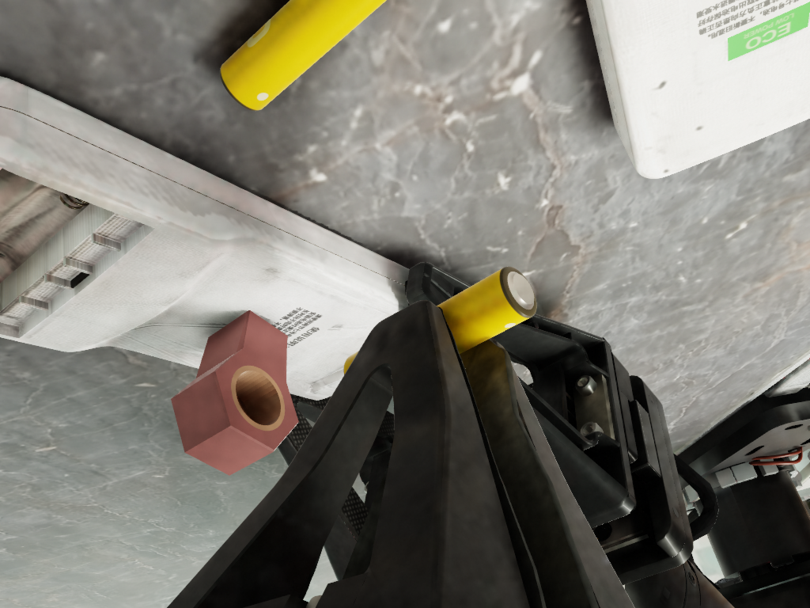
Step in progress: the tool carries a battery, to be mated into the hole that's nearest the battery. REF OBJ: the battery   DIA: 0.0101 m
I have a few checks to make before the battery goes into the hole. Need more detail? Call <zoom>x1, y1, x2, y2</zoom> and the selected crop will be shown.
<zoom>180, 180, 580, 580</zoom>
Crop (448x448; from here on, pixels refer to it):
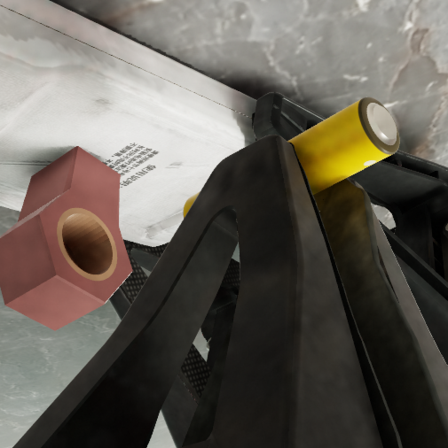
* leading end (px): (198, 223)
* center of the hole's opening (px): (88, 243)
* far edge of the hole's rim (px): (106, 233)
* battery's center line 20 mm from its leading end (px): (276, 180)
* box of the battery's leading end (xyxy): [178, 198, 217, 248]
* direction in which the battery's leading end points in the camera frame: [-0.71, 0.42, 0.56]
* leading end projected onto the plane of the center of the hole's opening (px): (105, 275)
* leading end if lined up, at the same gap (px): (179, 189)

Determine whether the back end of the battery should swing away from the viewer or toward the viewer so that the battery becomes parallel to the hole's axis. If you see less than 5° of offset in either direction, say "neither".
away

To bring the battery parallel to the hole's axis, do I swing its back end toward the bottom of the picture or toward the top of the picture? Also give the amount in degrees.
0°
